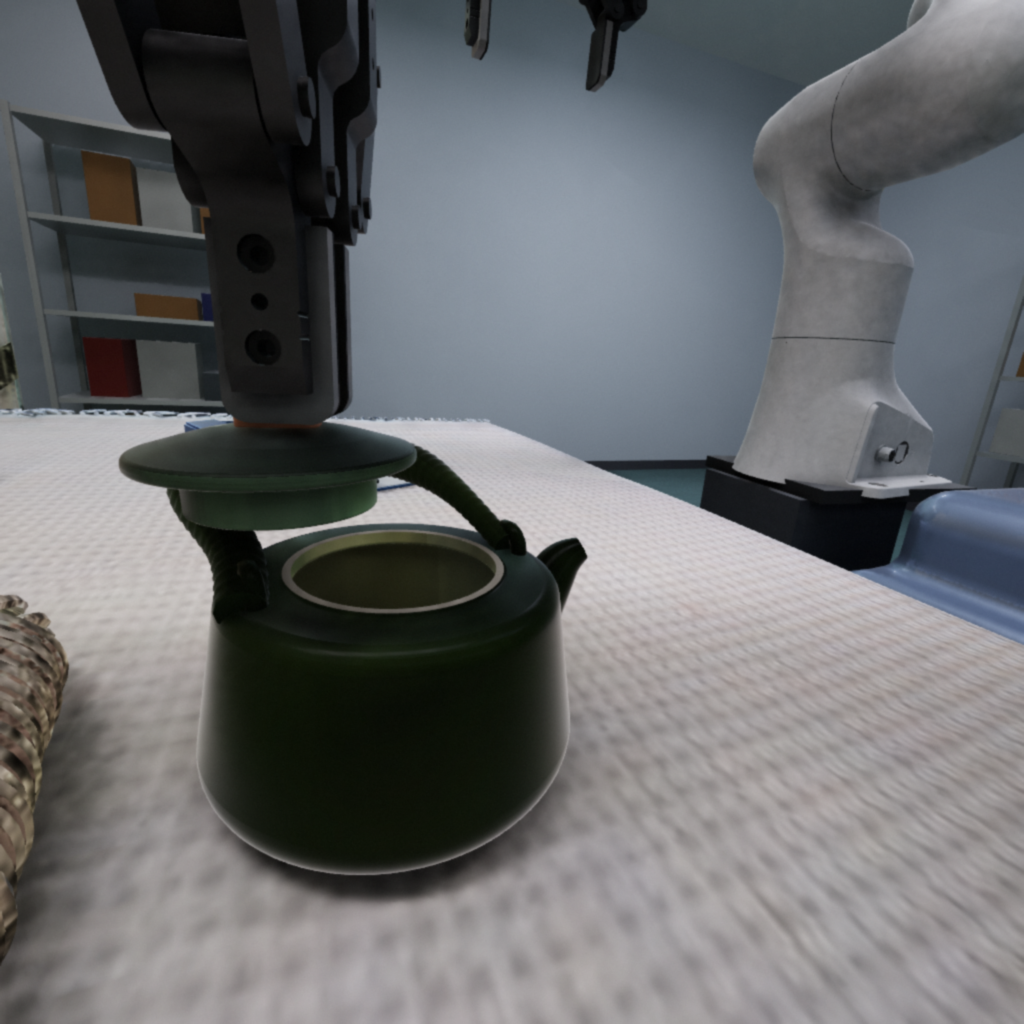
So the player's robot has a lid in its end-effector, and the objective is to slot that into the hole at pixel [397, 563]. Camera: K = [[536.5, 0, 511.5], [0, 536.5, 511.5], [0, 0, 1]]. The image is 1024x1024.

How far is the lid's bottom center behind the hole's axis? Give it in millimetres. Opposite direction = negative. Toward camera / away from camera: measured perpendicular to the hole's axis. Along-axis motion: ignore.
-2.6

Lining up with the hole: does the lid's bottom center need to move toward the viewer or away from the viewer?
Away

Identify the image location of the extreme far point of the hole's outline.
(389, 531)

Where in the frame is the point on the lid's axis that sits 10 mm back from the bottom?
(282, 461)

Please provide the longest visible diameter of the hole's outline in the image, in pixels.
206

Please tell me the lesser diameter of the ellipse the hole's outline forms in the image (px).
76

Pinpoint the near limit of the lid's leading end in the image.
(276, 530)

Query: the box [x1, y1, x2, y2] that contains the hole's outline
[290, 532, 496, 607]

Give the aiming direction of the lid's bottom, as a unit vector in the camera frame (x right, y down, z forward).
[-0.04, 0.96, 0.28]

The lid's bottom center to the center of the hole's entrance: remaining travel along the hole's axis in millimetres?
17.7 mm

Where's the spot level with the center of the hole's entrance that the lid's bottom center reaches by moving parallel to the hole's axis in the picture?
(289, 572)

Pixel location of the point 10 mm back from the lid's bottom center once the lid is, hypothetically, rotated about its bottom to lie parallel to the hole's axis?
(283, 461)
